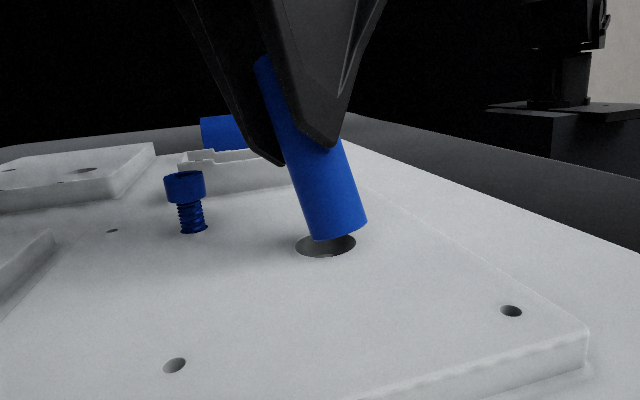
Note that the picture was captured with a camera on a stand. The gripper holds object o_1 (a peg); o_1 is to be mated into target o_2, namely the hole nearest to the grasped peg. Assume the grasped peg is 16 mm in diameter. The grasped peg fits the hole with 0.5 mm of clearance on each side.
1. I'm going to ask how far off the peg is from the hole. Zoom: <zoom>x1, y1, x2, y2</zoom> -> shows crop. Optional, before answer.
<zoom>240, 90, 420, 270</zoom>
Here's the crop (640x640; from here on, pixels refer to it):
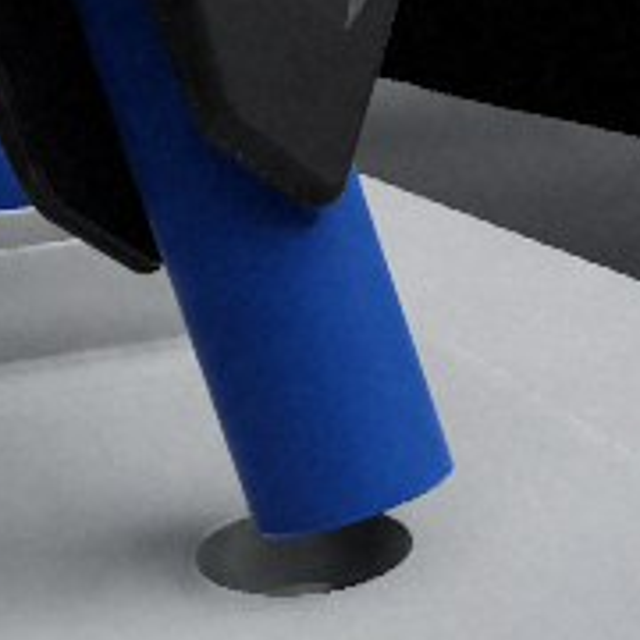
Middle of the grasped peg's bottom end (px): (356, 502)
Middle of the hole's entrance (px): (303, 545)
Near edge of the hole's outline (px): (305, 593)
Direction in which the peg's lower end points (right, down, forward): [0.32, 0.94, 0.08]
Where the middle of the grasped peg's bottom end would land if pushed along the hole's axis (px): (361, 555)
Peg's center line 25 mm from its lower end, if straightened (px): (330, 178)
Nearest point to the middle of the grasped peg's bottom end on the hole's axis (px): (298, 493)

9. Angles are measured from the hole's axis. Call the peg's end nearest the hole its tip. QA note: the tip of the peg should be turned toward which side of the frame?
Left

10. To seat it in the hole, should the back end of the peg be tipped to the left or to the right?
right

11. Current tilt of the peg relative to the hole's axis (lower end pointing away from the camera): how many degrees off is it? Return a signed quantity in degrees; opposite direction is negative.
-12.2
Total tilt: 18.3 degrees
